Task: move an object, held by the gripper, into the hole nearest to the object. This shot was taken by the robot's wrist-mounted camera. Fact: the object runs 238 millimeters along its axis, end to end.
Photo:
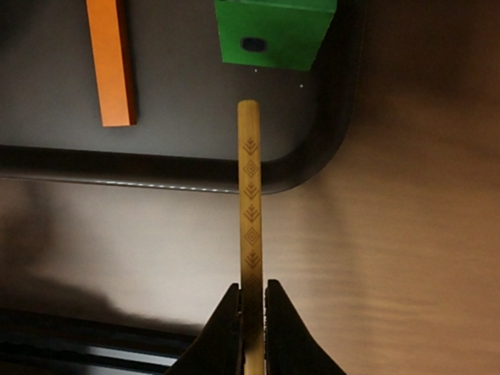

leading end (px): [248, 102]
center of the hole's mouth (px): [253, 45]
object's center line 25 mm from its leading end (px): [249, 178]
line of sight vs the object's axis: 70°
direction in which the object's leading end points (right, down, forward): [-0.02, -1.00, 0.09]
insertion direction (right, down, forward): [0.10, -0.99, 0.09]
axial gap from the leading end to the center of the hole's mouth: 21.5 mm
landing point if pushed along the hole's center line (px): [255, 40]
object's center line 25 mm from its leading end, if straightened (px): [240, 178]
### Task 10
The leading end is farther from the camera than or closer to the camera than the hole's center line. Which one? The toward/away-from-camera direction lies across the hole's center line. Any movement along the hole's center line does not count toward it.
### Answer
closer
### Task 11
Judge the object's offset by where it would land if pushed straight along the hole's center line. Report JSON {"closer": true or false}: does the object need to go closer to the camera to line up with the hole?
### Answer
{"closer": false}
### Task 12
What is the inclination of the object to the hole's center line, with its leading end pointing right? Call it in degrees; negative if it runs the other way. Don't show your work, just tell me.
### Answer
-7
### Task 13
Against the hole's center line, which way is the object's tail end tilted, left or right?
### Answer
right
